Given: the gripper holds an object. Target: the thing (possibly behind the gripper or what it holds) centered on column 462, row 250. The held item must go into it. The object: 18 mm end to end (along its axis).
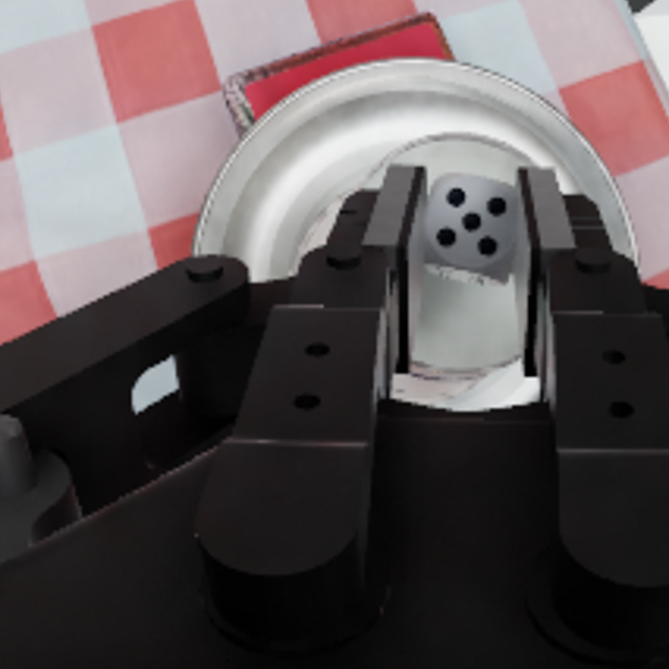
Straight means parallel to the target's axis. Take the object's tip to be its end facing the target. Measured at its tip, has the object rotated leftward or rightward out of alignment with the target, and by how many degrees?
Rightward, 12°
